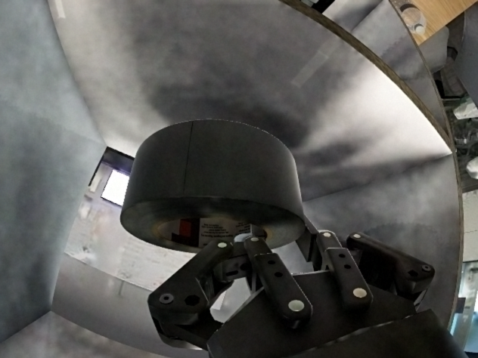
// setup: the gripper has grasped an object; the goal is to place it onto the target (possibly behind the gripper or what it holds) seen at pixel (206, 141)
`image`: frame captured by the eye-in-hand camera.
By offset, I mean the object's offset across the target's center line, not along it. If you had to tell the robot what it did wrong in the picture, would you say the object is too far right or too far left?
I'd say it's too far right.
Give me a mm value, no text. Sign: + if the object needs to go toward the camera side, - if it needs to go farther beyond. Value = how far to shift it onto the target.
-18
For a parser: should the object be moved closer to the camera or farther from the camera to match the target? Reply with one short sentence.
It should be moved farther from the camera.
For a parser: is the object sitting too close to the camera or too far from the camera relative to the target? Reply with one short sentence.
It is too close to the camera.
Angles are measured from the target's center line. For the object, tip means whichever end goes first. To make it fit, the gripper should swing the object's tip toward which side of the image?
Right
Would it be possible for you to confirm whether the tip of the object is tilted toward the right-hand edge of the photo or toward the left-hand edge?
It is tilted toward the left-hand edge.
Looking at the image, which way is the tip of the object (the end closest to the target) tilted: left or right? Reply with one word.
left
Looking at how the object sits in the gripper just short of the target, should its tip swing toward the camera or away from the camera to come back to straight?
Its tip should swing 14° toward the camera.
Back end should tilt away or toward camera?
away
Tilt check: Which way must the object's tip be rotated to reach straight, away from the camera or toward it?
The tip must be rotated 14° toward the camera.
